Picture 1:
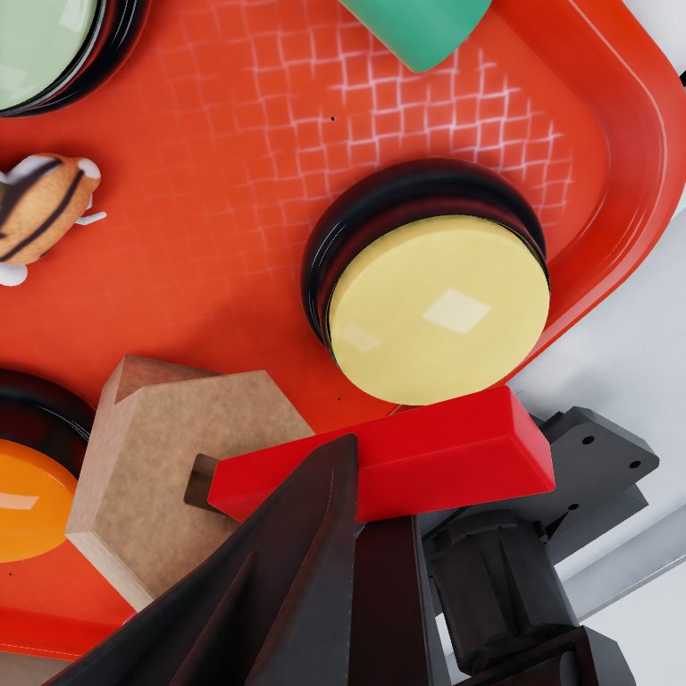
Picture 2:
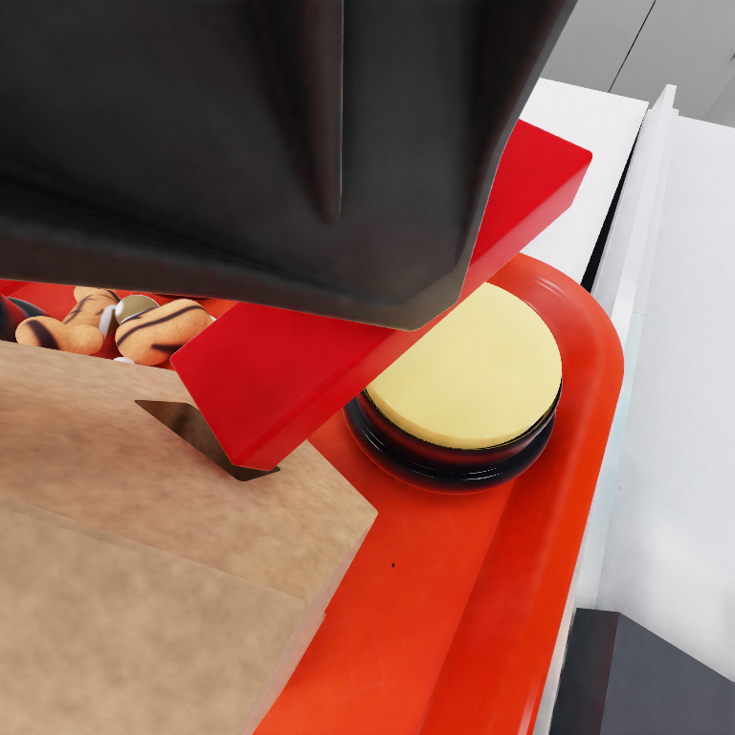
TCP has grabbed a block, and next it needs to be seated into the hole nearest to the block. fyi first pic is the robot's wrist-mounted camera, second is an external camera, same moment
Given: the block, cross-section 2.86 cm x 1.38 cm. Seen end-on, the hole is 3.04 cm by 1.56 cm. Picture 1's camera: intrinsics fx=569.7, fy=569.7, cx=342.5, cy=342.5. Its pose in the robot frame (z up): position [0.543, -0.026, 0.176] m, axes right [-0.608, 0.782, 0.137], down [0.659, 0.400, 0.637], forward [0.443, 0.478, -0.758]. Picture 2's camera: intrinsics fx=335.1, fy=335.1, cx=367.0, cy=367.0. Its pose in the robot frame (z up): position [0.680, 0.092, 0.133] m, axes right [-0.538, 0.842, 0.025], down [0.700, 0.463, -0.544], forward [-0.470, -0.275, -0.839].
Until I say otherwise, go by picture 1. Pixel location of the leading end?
(242, 500)
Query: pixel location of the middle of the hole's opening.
(233, 490)
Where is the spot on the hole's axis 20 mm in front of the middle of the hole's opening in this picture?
(265, 485)
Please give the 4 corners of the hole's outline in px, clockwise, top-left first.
(197, 451), (279, 480), (268, 528), (182, 502)
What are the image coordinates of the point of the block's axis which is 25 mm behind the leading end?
(307, 486)
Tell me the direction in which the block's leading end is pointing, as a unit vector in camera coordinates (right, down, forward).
[-0.83, 0.29, 0.48]
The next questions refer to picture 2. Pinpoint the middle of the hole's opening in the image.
(210, 436)
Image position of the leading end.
(217, 416)
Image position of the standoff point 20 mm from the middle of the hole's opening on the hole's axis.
(256, 354)
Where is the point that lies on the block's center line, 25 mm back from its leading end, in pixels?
(311, 336)
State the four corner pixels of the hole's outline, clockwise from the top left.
(130, 399), (188, 402), (283, 470), (241, 482)
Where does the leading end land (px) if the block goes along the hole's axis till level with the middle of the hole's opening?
(204, 440)
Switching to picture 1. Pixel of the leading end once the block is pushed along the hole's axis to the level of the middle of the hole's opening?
(234, 502)
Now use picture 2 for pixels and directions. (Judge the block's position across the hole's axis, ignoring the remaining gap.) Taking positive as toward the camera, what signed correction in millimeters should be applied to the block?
-3 mm
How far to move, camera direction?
3 mm away from the camera.
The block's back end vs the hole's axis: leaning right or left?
Right
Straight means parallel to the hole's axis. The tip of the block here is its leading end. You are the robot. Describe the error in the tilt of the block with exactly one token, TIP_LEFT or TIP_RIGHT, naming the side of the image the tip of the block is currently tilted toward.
TIP_LEFT
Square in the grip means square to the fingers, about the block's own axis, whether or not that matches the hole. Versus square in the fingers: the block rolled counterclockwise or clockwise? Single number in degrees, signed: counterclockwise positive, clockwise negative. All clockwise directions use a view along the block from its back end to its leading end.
10
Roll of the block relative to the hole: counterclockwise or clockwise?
Clockwise
